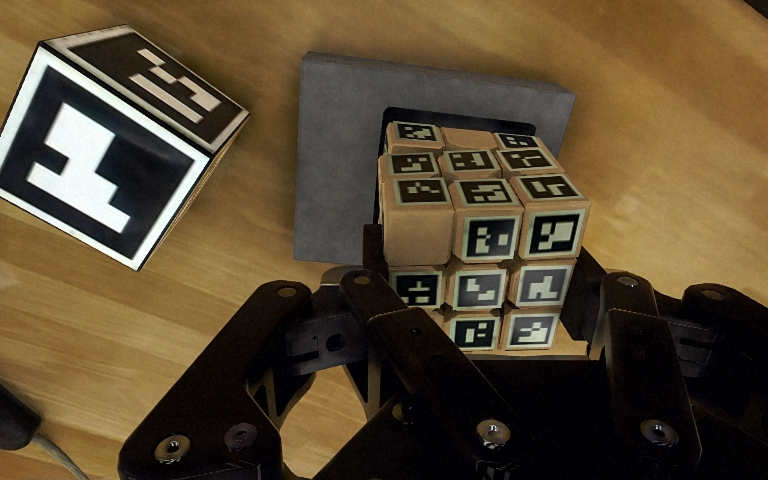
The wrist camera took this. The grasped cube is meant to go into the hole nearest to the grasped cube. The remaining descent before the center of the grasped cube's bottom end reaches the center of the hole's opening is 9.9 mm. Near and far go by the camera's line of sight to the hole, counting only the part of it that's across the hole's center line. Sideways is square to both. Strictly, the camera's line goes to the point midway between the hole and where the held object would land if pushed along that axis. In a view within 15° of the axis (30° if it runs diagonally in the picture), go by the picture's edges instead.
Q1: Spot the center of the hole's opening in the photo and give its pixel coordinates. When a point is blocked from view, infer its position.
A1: (448, 187)
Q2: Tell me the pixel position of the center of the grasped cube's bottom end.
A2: (451, 195)
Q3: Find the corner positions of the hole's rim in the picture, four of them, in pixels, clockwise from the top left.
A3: (384, 105), (539, 124), (501, 257), (366, 244)
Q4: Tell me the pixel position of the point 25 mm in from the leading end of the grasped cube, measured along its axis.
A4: (460, 231)
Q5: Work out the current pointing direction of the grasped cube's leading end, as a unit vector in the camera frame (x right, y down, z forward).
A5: [-0.01, -0.58, 0.82]
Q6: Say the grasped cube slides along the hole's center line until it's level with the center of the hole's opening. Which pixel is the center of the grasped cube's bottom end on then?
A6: (447, 185)
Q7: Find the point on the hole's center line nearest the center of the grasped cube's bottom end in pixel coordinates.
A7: (451, 197)
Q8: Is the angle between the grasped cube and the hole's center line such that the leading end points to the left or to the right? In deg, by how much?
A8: 3° right
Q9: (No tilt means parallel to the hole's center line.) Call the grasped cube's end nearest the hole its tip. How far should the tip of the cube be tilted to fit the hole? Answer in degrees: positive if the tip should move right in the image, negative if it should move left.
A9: -3°
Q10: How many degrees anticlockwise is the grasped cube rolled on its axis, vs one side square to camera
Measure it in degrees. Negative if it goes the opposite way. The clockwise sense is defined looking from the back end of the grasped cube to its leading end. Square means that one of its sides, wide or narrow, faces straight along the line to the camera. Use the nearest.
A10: -23
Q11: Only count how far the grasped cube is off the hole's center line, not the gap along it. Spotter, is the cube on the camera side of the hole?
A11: Yes
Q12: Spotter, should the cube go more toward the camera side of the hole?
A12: No
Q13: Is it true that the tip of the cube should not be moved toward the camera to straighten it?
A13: Yes
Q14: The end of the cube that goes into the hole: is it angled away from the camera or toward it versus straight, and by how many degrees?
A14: Toward the camera, 6°
